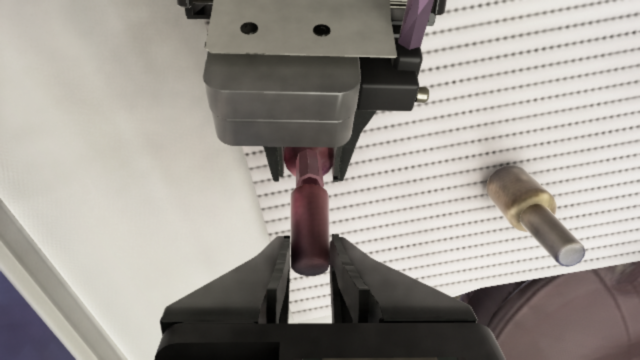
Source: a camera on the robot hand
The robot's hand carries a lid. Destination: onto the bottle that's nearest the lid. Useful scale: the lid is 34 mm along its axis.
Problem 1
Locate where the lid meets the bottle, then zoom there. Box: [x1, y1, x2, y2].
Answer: [230, 140, 400, 310]
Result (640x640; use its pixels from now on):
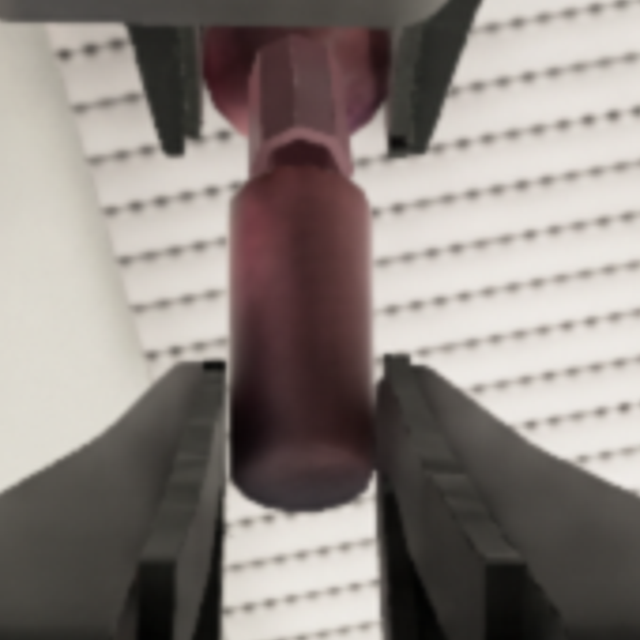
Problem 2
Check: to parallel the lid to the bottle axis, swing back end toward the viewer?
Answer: Yes
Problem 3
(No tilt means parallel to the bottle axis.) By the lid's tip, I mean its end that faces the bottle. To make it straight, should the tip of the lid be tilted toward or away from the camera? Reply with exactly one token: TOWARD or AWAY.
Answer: AWAY
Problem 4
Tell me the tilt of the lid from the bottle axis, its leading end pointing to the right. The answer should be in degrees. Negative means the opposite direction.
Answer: 1
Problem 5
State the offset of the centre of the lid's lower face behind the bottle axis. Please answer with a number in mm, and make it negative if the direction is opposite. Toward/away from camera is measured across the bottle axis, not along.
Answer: -3.0
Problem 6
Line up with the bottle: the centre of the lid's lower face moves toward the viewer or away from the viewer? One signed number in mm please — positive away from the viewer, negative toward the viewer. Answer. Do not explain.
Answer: 3.0
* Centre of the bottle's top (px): [300, 173]
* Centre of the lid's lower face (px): [299, 207]
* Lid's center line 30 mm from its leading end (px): [302, 449]
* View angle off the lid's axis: 53°
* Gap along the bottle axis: 14.4 mm
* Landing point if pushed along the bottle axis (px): [297, 151]
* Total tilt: 26°
